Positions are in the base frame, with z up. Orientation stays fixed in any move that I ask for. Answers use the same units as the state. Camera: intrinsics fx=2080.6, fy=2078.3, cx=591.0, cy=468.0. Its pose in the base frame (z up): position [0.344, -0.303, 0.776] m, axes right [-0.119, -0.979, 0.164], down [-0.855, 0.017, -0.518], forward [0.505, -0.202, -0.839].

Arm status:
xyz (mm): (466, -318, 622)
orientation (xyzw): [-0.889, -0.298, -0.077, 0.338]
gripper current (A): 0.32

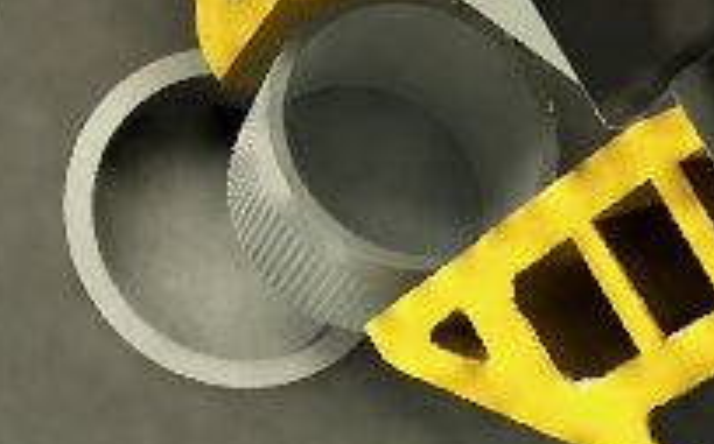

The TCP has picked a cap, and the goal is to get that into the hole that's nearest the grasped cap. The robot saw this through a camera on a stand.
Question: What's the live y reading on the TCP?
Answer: -318
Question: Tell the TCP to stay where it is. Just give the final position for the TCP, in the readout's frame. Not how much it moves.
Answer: (466, -318, 622)
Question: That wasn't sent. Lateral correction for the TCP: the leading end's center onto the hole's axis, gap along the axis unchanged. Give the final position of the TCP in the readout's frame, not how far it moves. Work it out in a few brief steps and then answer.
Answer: Now at (466, -318, 622)
Move by (-1, 10, 2)
x: 466 - 1 = 465
y: -318 + 10 = -308
z: 622 + 2 = 624
So: (465, -308, 624)
